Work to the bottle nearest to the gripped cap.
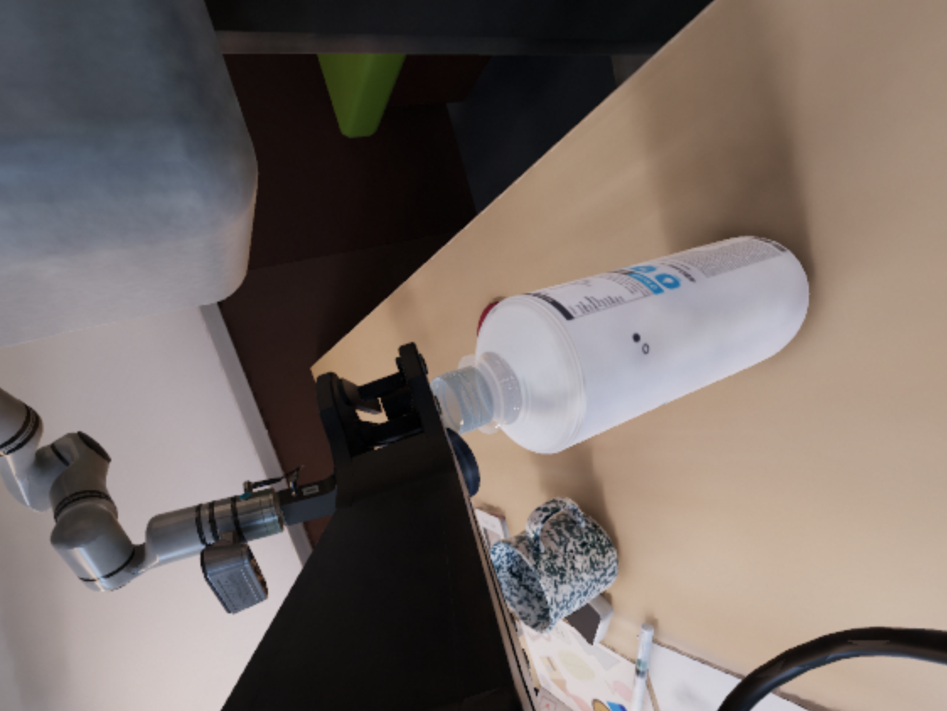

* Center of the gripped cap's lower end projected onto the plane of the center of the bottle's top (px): [462, 458]
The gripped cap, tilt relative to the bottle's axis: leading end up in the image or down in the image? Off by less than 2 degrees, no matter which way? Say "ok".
Up
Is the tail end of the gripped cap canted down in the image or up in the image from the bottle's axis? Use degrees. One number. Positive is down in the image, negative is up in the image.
5
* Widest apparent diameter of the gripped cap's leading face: 79 px
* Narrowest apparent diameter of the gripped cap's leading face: 41 px
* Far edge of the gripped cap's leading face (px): [434, 467]
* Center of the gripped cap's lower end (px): [453, 461]
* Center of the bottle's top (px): [444, 407]
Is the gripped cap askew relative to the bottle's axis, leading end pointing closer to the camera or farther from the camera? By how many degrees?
Farther, 8 degrees
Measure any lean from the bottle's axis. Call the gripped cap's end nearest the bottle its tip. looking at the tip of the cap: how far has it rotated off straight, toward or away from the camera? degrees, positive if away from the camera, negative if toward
+8°
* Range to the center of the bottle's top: 17.2 cm
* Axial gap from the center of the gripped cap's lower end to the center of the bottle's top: 4 mm
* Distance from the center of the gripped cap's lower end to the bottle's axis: 21 mm
